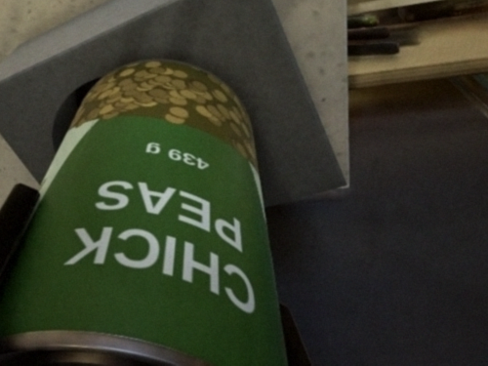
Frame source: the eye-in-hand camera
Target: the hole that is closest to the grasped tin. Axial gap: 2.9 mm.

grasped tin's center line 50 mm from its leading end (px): (148, 226)
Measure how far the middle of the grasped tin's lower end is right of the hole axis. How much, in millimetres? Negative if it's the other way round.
11
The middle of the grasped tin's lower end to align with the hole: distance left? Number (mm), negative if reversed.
11
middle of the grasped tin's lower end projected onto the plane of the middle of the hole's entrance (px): (163, 133)
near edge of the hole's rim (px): (148, 75)
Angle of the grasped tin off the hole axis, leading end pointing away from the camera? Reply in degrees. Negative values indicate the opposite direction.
-0.1
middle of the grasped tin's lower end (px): (162, 137)
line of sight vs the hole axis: 38.2 deg
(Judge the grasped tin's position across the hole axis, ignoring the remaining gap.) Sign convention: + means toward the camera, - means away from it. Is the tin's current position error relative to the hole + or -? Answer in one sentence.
The error is +.
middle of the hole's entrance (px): (134, 149)
